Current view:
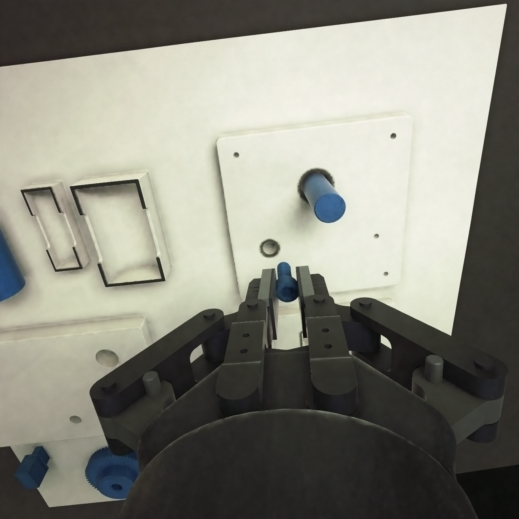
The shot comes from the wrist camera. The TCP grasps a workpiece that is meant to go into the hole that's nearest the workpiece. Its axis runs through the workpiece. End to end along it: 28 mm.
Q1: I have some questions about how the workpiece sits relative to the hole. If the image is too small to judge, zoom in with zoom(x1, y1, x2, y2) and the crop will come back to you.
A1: zoom(250, 220, 350, 320)
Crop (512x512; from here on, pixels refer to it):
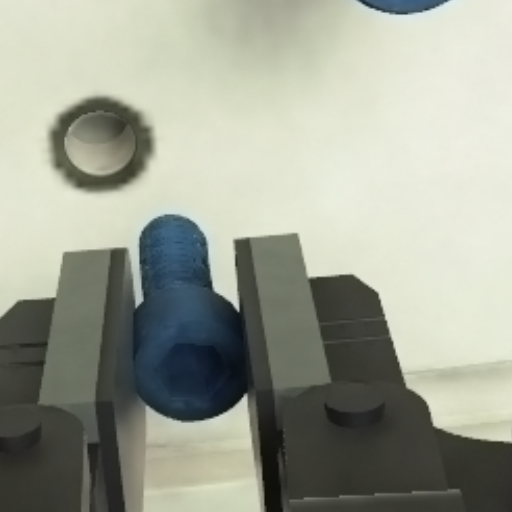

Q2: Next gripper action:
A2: Move the workpiece 6.5 mm left and 2.9 mm closer to the camera. Then guide it straight in.
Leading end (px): (172, 243)
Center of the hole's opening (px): (100, 145)
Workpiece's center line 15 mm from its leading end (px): (182, 309)
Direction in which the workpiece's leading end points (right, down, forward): [-0.01, -0.45, 0.89]
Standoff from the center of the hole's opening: 23.2 mm
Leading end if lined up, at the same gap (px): (113, 231)
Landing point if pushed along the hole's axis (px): (154, 157)
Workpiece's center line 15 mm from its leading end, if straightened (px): (186, 309)
